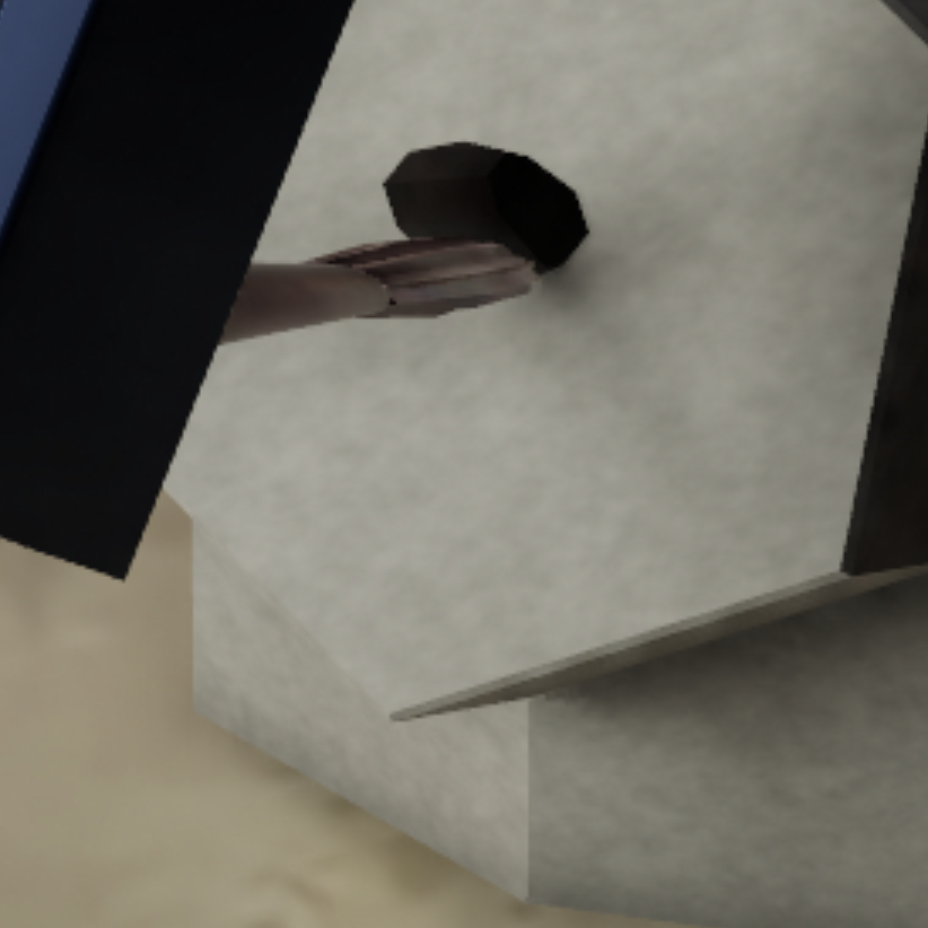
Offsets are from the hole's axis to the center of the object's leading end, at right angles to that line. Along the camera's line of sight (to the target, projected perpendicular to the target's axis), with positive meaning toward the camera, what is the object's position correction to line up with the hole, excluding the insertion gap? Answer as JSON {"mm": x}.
{"mm": -0.8}
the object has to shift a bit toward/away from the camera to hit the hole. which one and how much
away, 0.8 mm
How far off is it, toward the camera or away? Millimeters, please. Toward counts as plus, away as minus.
+0.8 mm
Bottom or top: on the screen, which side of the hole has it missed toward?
bottom
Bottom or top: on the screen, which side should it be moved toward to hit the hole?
top
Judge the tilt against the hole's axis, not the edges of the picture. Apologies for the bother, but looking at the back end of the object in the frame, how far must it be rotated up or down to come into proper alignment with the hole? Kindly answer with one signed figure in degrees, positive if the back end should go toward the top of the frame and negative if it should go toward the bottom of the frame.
+3°
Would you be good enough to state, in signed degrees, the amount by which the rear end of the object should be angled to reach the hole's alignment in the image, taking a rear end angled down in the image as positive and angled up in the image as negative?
-3°
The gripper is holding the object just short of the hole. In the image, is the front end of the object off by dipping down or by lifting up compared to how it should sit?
up
